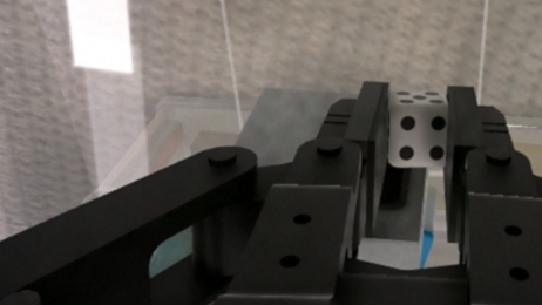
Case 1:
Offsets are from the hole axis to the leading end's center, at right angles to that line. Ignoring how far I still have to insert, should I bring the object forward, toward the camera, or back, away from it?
I should bring it back.

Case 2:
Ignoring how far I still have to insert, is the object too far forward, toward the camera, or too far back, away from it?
It's too far forward.

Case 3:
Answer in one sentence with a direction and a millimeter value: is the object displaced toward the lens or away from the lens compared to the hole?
It is displaced 1.1 mm toward the lens.

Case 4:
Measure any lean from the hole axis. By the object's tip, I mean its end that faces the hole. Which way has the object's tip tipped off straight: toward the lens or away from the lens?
Toward the lens, by 21°.

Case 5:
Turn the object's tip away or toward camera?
away

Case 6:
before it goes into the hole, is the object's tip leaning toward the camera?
yes

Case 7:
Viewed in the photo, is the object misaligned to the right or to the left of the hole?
Right

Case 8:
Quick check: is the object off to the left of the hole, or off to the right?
It's off to the right.

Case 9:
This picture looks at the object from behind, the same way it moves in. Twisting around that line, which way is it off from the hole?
Counterclockwise.

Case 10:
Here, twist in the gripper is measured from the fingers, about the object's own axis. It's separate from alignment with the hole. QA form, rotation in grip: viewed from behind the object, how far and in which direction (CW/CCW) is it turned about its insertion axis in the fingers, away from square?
9° CCW

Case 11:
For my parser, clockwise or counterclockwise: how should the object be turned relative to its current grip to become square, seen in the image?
clockwise

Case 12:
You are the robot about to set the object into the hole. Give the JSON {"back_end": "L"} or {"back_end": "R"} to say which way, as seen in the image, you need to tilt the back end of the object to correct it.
{"back_end": "L"}

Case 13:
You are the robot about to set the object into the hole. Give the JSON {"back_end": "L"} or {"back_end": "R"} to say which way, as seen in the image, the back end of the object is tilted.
{"back_end": "R"}

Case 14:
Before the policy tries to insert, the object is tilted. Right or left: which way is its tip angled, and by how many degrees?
Left, 2 degrees
